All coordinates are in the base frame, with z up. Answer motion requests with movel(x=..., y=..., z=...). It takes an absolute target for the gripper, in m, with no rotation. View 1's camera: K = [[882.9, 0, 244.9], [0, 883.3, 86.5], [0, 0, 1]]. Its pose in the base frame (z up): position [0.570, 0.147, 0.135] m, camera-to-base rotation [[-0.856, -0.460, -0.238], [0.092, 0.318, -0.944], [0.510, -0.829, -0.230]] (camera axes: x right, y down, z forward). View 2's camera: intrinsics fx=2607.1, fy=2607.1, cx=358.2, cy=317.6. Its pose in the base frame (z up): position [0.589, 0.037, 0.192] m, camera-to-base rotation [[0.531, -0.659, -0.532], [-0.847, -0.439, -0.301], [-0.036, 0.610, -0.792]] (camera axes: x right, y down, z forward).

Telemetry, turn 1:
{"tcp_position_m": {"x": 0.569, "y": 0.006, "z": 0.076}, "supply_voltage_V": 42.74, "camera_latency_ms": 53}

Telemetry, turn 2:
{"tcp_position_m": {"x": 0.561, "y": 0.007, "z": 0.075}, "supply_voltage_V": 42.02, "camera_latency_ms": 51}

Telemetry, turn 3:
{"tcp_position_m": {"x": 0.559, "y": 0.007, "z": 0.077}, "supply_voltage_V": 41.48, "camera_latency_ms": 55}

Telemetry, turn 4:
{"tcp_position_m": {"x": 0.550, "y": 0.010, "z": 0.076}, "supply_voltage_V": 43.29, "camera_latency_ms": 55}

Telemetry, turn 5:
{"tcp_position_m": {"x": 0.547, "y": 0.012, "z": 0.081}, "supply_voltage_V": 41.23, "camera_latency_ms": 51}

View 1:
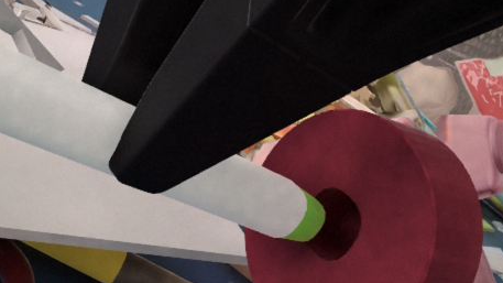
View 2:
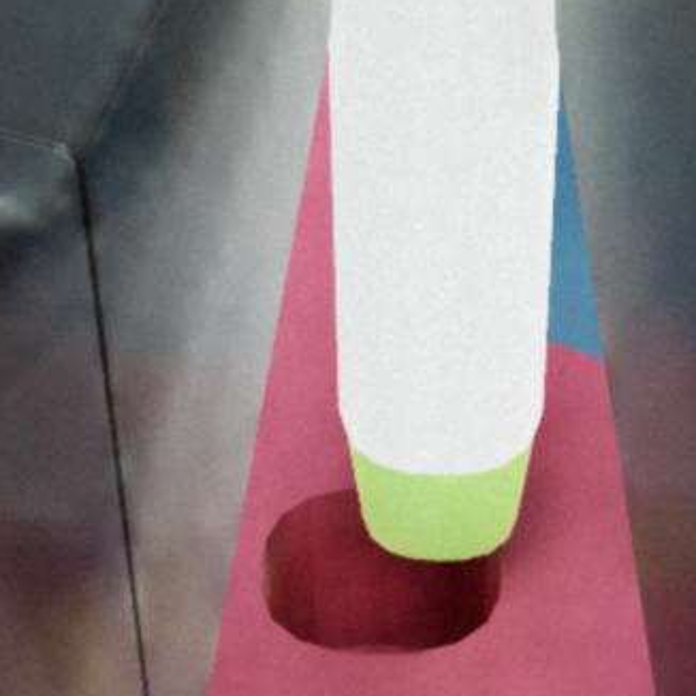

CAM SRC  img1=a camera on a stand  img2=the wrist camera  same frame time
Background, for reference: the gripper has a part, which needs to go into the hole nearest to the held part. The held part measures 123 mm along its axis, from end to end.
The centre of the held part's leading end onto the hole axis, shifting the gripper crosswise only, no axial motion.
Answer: movel(x=0.545, y=0.015, z=0.083)
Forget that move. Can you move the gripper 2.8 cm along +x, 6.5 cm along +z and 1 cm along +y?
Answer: movel(x=0.575, y=0.022, z=0.146)
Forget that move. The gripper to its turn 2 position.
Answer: movel(x=0.561, y=0.007, z=0.075)
